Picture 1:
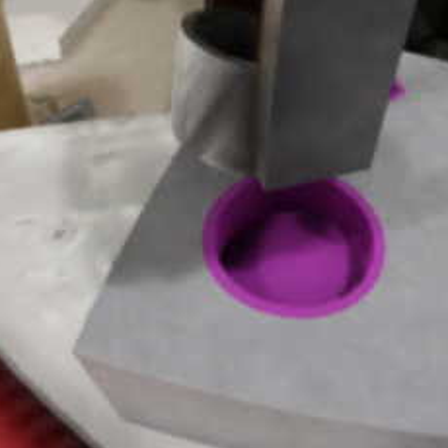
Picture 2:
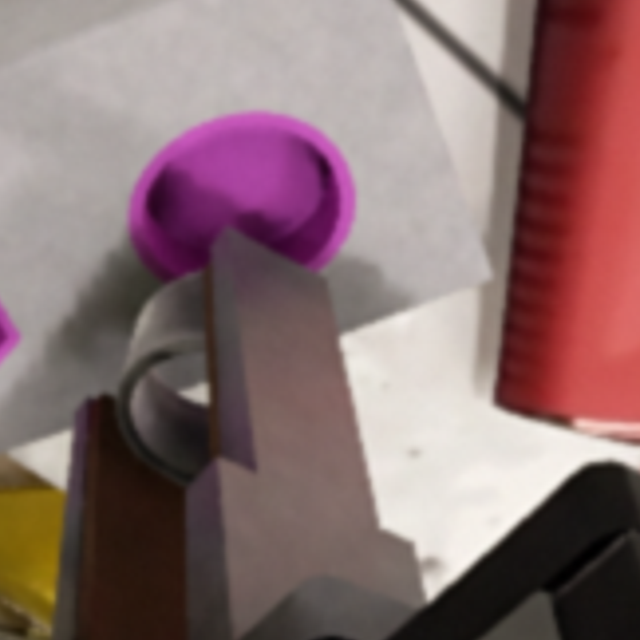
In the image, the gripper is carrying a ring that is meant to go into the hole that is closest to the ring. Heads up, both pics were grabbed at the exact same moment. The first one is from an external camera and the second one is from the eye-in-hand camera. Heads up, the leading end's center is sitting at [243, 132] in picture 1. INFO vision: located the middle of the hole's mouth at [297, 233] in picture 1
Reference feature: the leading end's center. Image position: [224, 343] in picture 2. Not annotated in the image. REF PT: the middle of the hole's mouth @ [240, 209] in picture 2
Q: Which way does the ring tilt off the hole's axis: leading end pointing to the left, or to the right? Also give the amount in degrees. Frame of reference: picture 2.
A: Right, 12 deg

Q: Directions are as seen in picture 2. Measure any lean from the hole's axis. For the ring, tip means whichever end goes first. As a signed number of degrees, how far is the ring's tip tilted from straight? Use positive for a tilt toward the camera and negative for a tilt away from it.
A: -5°

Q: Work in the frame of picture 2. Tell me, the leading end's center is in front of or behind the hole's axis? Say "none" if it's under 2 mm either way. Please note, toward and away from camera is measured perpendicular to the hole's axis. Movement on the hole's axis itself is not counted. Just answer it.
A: Behind

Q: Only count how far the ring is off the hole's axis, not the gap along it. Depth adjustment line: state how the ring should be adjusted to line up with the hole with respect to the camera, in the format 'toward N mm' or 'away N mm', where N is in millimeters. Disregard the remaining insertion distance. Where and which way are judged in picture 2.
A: toward 14.0 mm

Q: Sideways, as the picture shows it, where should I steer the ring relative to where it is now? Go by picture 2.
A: Further right

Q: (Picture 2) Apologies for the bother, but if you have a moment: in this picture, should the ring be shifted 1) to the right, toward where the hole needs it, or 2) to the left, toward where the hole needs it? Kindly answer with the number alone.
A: 1
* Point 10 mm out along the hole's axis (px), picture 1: [302, 192]
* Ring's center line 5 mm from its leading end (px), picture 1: [249, 106]
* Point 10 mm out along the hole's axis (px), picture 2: [247, 248]
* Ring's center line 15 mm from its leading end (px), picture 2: [209, 405]
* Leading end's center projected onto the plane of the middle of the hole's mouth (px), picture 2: [218, 292]
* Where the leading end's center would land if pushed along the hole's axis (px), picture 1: [242, 185]

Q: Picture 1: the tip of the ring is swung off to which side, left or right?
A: left

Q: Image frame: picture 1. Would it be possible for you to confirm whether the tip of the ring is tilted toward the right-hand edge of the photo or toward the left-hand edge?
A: It is tilted toward the left-hand edge.
